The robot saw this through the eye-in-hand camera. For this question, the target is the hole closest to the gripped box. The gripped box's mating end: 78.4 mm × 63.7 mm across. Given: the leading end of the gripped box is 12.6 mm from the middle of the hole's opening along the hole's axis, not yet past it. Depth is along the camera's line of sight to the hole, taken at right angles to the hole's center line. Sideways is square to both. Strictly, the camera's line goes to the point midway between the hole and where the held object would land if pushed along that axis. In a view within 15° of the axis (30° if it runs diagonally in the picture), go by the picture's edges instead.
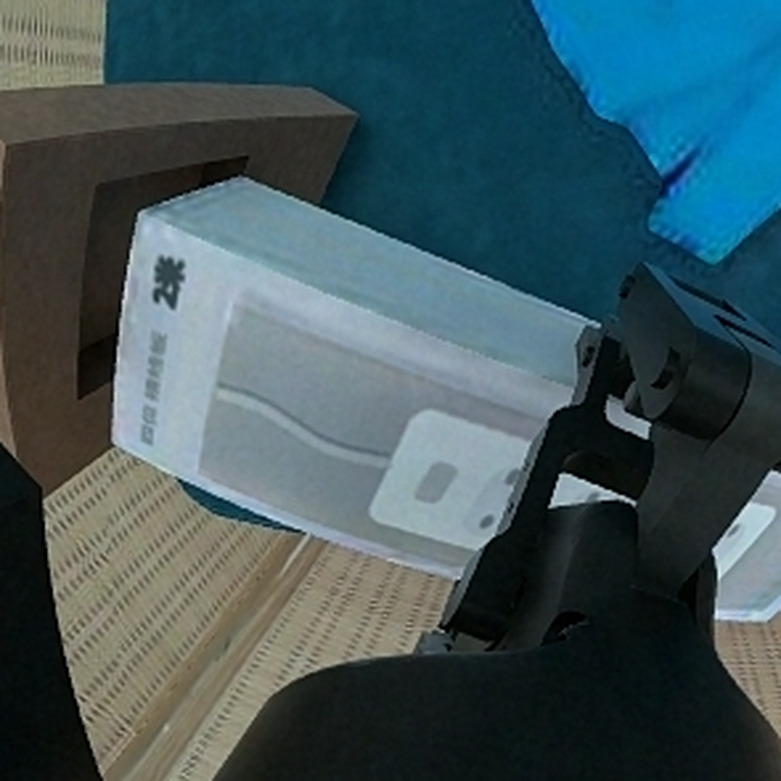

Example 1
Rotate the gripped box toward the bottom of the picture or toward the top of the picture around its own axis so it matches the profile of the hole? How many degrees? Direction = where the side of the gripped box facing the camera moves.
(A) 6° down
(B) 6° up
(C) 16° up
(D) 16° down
A
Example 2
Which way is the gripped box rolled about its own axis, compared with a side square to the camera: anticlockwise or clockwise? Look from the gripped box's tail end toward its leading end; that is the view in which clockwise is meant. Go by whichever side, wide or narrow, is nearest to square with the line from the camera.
Anticlockwise
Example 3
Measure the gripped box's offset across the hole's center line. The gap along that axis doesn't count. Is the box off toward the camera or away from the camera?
toward the camera
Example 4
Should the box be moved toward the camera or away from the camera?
away from the camera
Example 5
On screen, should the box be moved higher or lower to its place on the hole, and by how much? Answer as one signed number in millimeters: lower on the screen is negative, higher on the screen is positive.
+3.8 mm
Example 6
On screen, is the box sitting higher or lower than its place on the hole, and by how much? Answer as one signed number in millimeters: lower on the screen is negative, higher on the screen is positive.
-3.8 mm
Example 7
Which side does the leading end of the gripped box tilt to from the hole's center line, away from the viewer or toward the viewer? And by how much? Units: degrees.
7° toward
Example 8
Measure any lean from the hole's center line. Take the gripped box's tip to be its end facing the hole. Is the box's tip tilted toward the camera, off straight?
Yes.
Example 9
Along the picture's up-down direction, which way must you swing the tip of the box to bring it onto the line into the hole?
Upward
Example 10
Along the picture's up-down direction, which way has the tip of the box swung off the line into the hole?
Downward
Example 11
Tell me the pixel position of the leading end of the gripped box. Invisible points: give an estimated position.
(169, 301)
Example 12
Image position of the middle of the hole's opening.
(156, 276)
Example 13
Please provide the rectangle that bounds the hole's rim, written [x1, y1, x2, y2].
[76, 155, 250, 402]
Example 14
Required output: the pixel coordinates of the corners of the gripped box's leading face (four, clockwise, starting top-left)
(135, 209), (238, 174), (193, 356), (110, 444)
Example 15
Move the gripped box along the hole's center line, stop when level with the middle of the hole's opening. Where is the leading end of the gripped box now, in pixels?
(145, 280)
